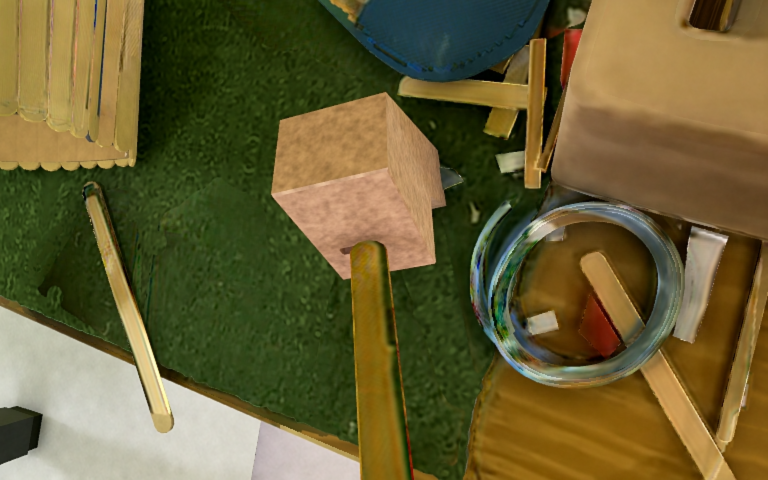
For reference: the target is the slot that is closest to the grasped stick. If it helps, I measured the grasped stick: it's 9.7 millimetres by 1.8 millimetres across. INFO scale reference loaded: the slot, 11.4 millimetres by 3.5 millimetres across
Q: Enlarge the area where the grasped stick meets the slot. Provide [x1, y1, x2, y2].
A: [270, 150, 500, 380]
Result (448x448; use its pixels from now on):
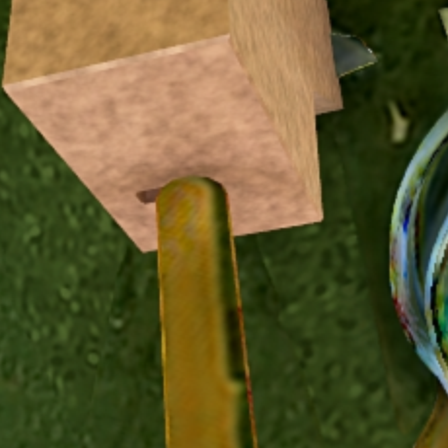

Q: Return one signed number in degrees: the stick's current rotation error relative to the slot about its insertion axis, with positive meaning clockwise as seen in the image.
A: 17

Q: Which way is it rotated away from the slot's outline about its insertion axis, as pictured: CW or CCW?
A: CW

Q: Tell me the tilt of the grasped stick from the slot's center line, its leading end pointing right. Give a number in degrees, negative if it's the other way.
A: -3

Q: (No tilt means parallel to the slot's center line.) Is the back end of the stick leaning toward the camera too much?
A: Yes

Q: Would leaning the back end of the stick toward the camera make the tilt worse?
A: Yes

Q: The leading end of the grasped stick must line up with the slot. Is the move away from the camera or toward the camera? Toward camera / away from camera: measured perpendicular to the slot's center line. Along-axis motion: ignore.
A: Away

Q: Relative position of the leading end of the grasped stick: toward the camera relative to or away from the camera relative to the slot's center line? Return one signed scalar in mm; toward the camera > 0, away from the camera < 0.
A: 8

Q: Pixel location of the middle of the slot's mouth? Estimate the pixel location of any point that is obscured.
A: [174, 191]

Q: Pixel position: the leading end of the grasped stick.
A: [190, 178]

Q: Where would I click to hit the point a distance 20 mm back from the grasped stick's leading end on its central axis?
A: [199, 293]

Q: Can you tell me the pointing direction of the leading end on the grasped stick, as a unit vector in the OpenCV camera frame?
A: [-0.08, -0.70, 0.71]

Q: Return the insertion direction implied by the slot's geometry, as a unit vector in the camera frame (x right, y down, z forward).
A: [-0.02, -0.85, 0.53]

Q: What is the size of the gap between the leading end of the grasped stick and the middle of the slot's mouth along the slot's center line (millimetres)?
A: 3

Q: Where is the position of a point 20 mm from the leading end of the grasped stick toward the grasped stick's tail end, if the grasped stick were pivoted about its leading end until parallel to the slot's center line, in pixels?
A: [190, 313]

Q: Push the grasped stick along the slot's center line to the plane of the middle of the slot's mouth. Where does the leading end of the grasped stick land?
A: [190, 161]

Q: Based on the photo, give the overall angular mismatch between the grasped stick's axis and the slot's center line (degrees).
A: 14
